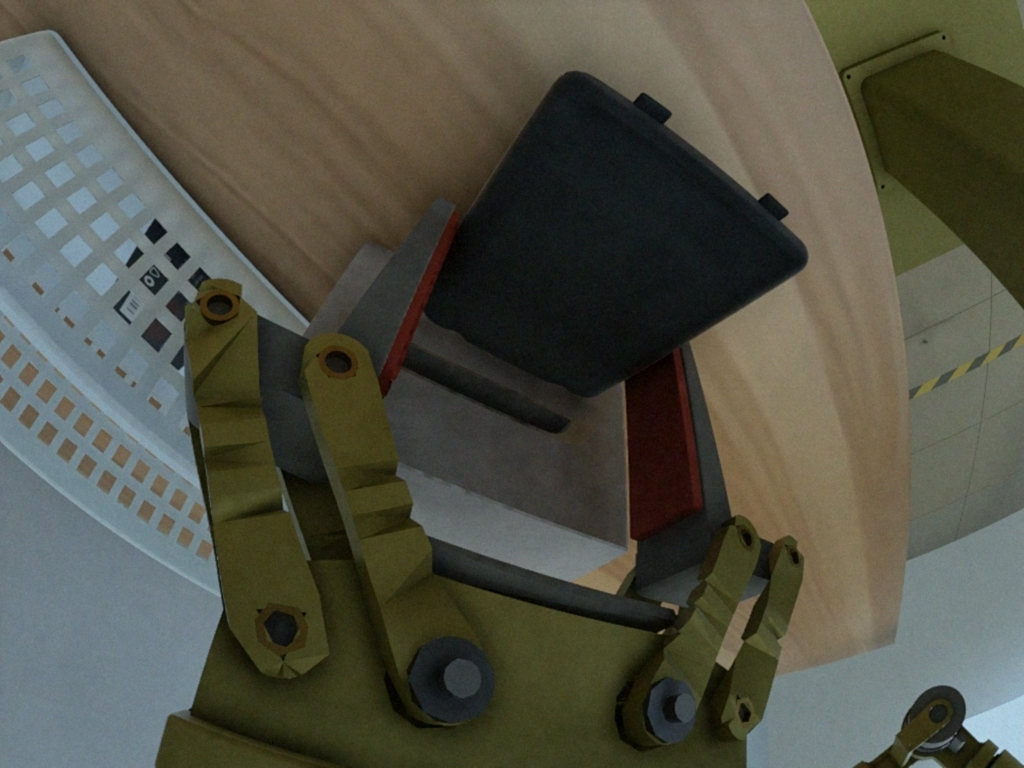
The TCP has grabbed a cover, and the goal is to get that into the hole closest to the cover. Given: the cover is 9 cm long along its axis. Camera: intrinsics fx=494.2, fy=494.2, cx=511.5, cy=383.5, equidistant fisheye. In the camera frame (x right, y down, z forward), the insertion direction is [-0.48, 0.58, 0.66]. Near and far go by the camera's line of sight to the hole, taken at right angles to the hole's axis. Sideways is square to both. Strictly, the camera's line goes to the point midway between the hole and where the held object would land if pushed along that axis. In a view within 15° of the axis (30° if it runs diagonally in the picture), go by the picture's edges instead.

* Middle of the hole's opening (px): (470, 385)
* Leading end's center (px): (507, 356)
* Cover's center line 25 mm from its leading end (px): (548, 318)
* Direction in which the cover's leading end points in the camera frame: [-0.45, 0.36, 0.82]
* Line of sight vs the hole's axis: 45 degrees
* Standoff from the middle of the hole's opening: 2.0 mm
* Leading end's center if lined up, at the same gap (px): (473, 381)
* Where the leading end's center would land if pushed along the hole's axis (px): (504, 360)
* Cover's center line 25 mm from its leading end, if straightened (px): (549, 301)

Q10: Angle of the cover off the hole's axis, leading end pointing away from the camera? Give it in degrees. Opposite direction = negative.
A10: 14

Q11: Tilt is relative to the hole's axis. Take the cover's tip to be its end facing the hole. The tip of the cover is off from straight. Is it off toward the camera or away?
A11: away

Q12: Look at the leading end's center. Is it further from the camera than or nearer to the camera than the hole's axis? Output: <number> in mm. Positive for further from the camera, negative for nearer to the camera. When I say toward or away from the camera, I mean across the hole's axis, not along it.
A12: 17.9

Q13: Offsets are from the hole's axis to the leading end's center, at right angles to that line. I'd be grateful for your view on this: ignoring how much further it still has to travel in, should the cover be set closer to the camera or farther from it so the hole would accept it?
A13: closer
